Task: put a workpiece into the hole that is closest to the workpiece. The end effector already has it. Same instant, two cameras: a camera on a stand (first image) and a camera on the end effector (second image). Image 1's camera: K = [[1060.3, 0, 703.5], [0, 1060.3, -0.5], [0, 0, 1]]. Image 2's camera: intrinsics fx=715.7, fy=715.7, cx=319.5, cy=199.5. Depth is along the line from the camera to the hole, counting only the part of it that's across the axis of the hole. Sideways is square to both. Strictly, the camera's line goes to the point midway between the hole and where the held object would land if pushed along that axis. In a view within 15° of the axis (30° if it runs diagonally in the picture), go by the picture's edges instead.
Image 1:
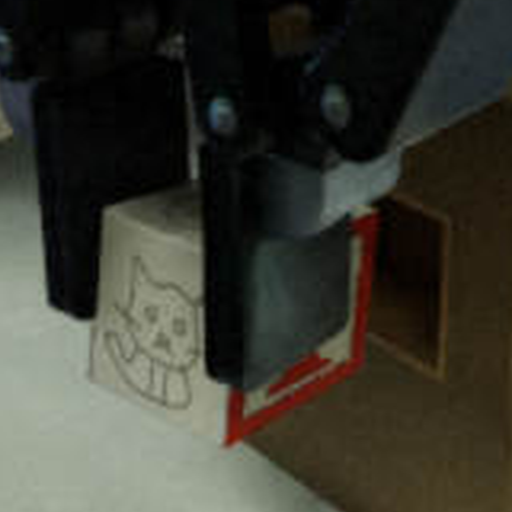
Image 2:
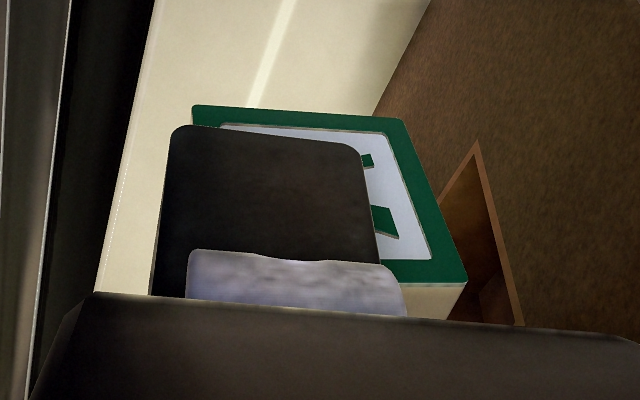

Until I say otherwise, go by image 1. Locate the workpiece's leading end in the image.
(305, 263)
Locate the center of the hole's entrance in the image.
(377, 265)
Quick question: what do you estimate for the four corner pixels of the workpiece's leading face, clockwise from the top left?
(249, 161), (380, 208), (362, 368), (236, 313)
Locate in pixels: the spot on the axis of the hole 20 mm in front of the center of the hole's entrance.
(284, 316)
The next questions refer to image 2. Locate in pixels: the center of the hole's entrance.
(441, 294)
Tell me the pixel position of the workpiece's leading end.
(398, 266)
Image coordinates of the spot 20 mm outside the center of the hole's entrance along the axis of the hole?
(317, 267)
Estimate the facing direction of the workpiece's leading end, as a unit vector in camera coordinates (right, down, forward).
[0.96, 0.03, 0.28]
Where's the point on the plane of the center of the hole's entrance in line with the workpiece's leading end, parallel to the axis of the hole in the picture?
(464, 281)
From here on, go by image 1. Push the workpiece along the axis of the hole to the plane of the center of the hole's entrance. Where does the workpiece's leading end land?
(352, 238)
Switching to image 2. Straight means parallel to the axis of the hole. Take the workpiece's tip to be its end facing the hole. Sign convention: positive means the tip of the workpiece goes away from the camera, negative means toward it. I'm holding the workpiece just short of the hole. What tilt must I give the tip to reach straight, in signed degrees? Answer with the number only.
-1.6
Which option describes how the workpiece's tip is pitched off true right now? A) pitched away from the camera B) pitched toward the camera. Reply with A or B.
A
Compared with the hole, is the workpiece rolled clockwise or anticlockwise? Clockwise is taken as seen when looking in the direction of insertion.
anticlockwise
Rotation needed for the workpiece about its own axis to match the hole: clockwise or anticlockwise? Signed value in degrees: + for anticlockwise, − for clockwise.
-2.4
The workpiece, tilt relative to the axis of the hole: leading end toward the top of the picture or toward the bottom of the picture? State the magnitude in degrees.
11.4 deg up
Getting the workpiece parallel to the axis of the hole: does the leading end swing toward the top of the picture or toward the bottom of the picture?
down
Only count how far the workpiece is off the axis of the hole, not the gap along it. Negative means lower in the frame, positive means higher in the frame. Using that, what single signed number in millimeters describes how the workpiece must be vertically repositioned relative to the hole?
-3 mm
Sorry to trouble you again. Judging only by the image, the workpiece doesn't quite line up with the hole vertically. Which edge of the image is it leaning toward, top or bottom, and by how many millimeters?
Top, 3 mm
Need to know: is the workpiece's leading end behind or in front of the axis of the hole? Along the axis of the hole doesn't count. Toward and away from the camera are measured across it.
in front
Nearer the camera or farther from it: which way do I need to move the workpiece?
Farther from it.
